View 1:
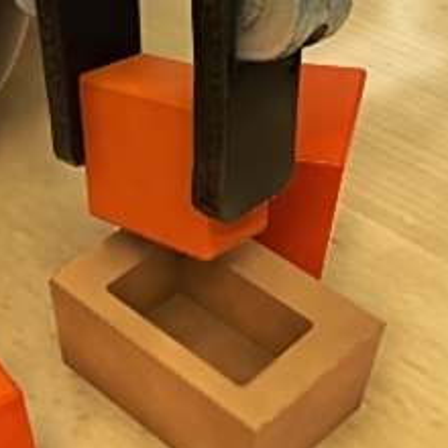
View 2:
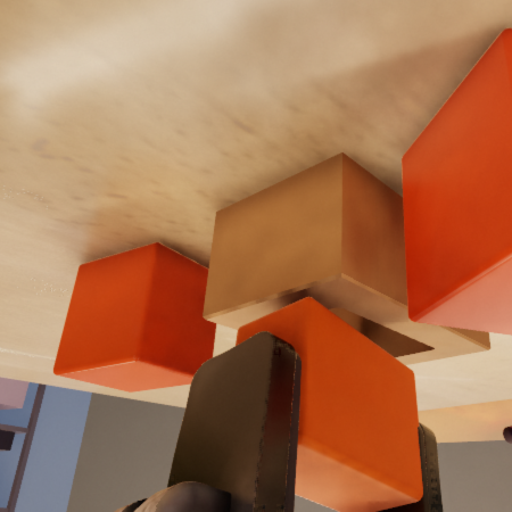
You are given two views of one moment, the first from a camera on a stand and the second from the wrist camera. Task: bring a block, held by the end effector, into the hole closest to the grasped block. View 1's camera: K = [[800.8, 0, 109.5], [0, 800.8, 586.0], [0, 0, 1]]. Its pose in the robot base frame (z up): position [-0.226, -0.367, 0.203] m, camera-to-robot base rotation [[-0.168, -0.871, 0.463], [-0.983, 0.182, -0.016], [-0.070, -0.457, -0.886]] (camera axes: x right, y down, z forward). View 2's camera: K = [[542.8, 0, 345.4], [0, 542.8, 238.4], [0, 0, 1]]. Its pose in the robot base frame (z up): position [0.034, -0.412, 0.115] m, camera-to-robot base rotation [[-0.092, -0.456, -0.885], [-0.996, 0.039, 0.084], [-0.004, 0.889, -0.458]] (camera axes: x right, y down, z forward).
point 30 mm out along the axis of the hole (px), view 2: (354, 470)
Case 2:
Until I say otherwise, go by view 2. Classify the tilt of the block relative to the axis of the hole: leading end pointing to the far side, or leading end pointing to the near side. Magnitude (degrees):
far side, 15°
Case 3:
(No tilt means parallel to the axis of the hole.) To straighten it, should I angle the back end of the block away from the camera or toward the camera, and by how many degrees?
Away from the camera, 15 degrees
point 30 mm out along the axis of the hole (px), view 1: (213, 180)
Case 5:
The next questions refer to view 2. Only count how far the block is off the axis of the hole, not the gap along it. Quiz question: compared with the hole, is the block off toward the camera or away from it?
Toward it
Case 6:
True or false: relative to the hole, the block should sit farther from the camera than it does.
True
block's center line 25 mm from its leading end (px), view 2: (327, 470)
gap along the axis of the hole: 7.6 mm
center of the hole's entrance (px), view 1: (207, 306)
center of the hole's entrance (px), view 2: (354, 339)
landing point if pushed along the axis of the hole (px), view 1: (175, 252)
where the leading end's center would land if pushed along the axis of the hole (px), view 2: (332, 315)
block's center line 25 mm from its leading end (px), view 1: (170, 94)
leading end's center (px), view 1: (175, 223)
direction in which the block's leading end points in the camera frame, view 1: [0.10, 0.67, 0.74]
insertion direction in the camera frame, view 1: [0.07, 0.46, 0.89]
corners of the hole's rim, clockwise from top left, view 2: (259, 327), (337, 306), (437, 349), (365, 363)
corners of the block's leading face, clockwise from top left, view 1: (86, 216), (149, 187), (270, 230), (206, 265)
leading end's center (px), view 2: (331, 349)
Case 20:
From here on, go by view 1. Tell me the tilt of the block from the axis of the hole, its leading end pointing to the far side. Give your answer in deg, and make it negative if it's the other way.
-15
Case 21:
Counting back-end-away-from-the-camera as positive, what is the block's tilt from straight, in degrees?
15 degrees
